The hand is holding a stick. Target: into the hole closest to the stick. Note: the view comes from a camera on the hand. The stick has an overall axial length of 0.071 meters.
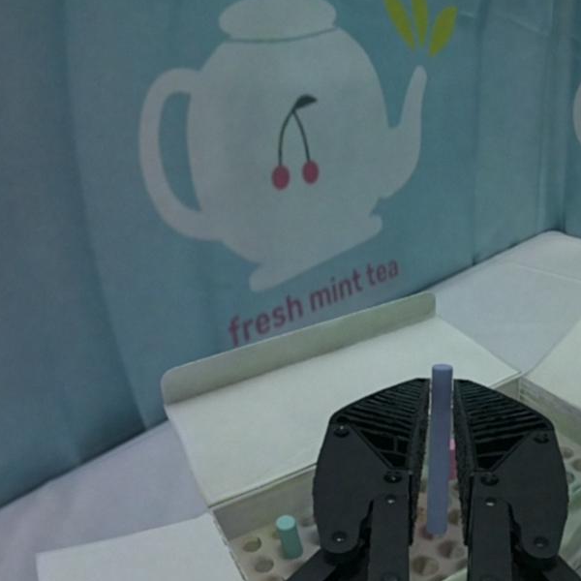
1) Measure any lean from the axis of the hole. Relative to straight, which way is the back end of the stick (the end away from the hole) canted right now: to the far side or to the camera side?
Far side
